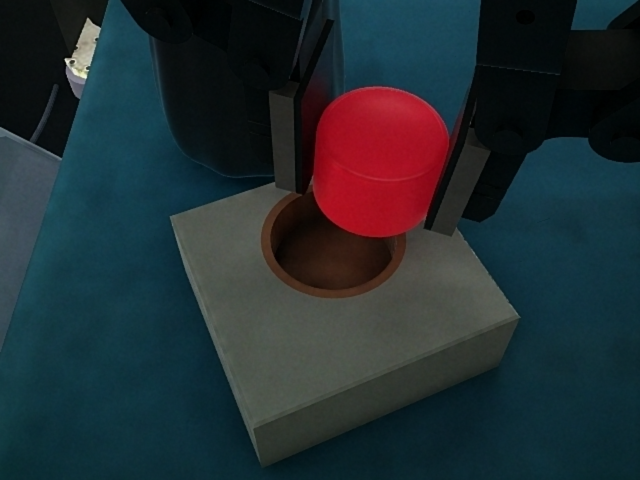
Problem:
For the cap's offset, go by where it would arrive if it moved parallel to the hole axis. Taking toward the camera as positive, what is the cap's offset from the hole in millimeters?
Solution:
-6.4 mm
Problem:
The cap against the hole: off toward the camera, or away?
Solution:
away
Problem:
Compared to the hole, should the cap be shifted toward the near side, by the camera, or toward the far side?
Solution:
Toward the near side, 6.4 mm.
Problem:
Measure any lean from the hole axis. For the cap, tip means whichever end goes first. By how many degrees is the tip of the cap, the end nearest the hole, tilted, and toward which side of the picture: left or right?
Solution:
4° to the left
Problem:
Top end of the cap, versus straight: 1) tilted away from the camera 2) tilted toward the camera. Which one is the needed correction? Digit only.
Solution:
1
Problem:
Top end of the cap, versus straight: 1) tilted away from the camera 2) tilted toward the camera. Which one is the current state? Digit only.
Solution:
2
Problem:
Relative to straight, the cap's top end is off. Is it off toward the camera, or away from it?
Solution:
toward
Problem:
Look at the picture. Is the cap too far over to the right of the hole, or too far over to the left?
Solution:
right
